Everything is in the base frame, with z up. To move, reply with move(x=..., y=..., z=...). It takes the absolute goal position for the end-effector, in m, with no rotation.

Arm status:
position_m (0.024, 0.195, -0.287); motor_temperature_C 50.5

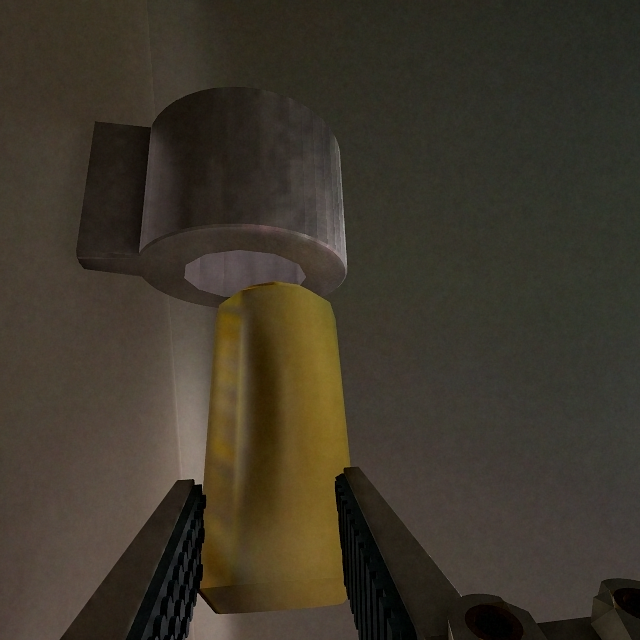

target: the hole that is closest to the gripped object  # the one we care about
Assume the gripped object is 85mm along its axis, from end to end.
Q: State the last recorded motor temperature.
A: 50.5 C
